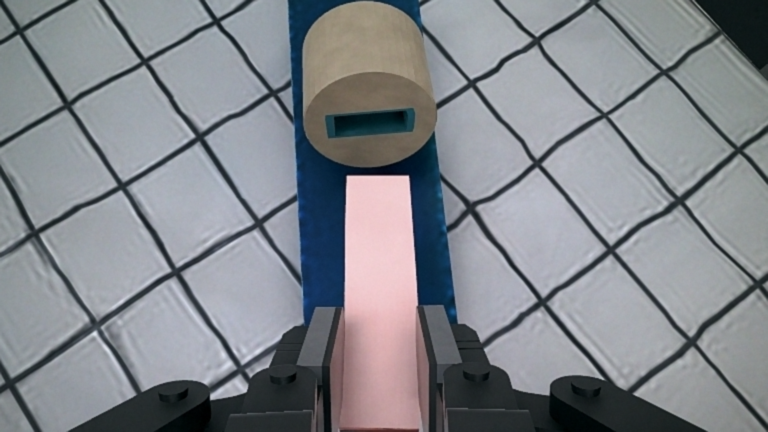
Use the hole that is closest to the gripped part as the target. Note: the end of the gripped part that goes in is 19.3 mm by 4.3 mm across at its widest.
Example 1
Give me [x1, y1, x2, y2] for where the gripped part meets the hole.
[180, 30, 570, 420]
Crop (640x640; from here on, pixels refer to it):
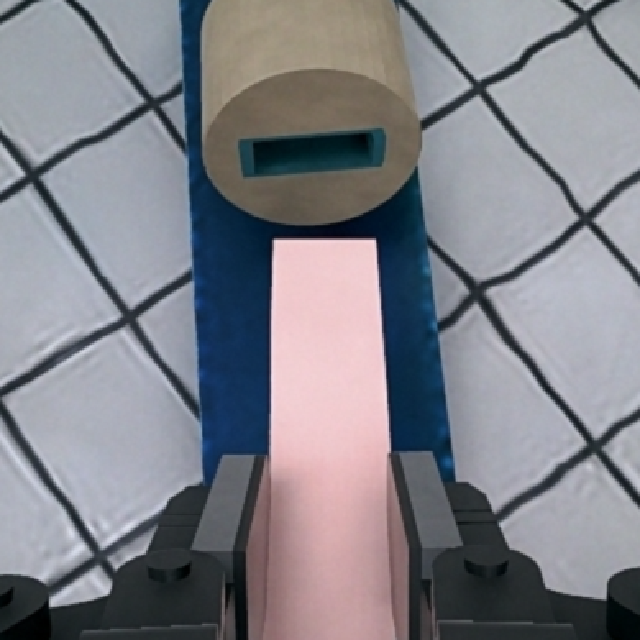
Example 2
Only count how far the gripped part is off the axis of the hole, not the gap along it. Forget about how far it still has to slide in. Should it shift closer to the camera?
Yes
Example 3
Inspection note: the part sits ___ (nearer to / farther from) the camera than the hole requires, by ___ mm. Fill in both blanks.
Farther from, 2.3 mm
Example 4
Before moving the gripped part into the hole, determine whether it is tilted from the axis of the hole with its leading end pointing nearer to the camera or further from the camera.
nearer
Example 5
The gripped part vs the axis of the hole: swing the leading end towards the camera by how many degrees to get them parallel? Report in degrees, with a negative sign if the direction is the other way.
-6.1
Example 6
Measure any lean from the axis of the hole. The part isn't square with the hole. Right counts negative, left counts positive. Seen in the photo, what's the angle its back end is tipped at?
4.4°
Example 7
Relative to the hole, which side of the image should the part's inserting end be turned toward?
Left
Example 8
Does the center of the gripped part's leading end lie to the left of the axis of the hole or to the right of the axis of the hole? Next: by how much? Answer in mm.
right, 0.6 mm
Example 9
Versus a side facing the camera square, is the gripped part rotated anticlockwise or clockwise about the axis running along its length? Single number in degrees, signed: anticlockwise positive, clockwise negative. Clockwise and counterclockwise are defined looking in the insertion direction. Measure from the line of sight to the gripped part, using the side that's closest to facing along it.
0.7
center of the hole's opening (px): (313, 153)
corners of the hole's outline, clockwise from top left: (249, 141), (373, 131), (373, 164), (254, 174)
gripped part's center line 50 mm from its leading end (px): (328, 503)
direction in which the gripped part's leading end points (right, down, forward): [-0.01, -0.86, 0.51]
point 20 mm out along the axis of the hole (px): (321, 230)
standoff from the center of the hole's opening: 21.3 mm
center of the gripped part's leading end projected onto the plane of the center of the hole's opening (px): (316, 161)
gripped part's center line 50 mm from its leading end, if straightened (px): (351, 488)
